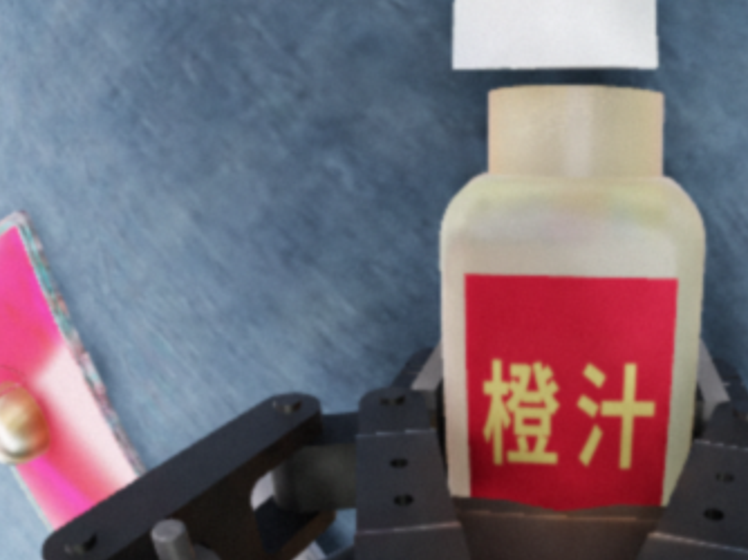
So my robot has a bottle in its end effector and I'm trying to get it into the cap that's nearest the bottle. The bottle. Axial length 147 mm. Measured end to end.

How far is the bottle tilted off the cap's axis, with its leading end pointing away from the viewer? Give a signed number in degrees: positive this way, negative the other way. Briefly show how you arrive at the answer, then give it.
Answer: If it were straight, the bottle would be seen about 92° from end-on
It's seen about 85° from end-on
Its rear end leans 92 - 85 = 7° toward the viewer, so its leading end points away from the viewer
Final answer: 7

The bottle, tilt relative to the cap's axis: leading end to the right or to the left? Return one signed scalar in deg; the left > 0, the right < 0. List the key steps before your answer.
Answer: Leading end at (576, 93)
50 mm back along its center line: (572, 335)
If it were straight, that would be at (576, 326)
The difference has a component of 4.6 px to the left
At about 4.66 px/mm, that's 4.6 / 4.66 = 1.0 mm
Its rear end leans asin(1.0 / 50) = 1° that way, so its leading end points to the right
Final answer: -1

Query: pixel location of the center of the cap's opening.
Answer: (555, 67)

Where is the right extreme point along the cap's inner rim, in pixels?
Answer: (646, 67)

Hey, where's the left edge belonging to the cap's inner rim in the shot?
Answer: (464, 69)

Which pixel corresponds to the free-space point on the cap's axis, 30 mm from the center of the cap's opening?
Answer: (556, 216)

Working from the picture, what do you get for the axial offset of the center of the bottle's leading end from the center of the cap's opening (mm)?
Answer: 5.4 mm

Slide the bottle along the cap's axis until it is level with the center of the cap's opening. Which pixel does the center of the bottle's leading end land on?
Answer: (576, 67)
